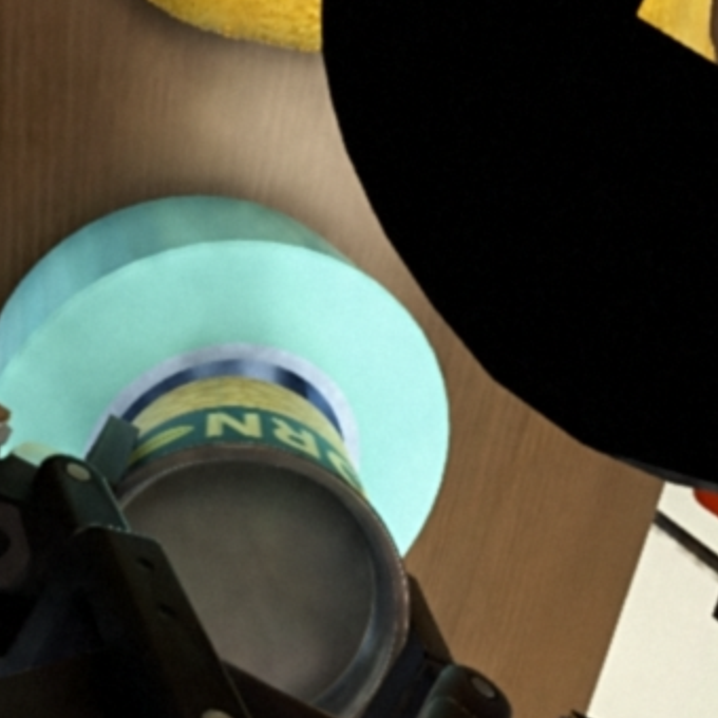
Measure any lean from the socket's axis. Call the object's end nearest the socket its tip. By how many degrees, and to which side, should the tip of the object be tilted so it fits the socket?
8.2° to the left

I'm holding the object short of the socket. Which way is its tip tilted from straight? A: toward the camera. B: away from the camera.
B

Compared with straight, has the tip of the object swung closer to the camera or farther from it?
farther
